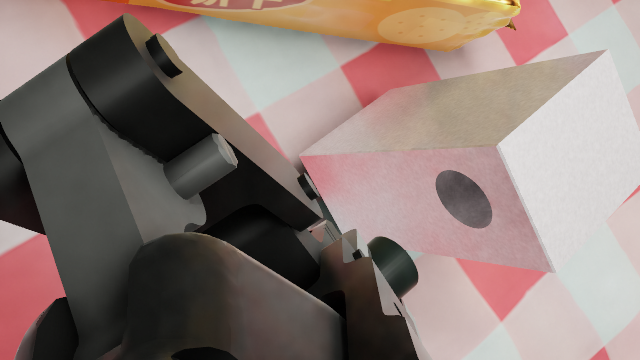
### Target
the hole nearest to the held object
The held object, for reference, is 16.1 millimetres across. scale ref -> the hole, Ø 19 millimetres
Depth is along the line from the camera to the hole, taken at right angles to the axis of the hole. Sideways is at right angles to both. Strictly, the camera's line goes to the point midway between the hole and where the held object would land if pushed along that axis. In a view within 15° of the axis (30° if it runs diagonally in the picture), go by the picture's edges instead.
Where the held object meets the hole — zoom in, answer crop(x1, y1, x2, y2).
crop(320, 140, 540, 360)
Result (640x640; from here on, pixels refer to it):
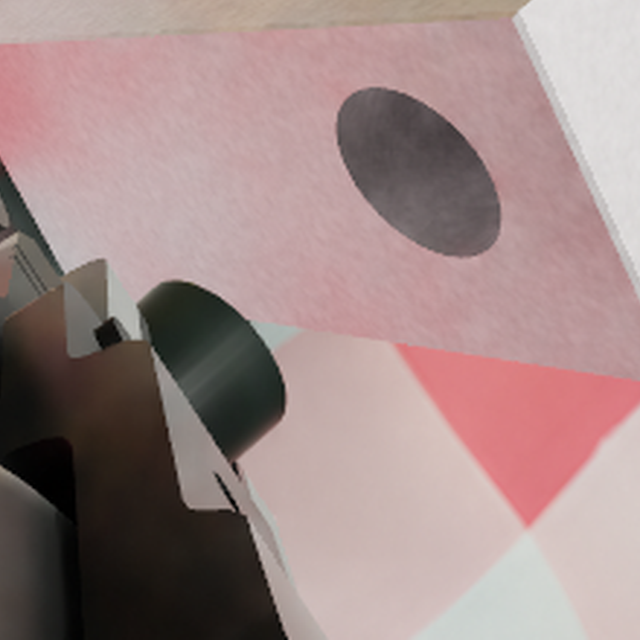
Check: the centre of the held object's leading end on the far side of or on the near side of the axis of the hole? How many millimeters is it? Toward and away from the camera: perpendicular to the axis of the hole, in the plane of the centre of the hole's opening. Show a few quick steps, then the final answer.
Leading end at [217, 353], hole at [416, 173]
Gap along the axis ≈ 26.3 mm
Pushed straight in, it lands at [404, 187]
Its miss has a component of 18.1 px to the far side
Scale that way ≈ 5.96 px/mm
Offset = 18.1 / 5.96 = 3.0 mm
=> far side, 3.0 mm
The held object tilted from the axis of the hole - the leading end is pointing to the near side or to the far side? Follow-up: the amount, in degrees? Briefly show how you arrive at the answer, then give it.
Leading end at [217, 353]
10 mm back along its center line: [141, 420]
If it were straight, that would be at [139, 422]
The difference has a component of 2.8 px to the near side
At about 4.53 px/mm, that's 2.8 / 4.53 = 0.6 mm
Its tail end leans asin(0.6 / 10) = 3° that way, so its leading end points to the far side
=> far side, 3°
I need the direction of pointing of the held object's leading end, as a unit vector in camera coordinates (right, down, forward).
[0.70, -0.52, 0.48]
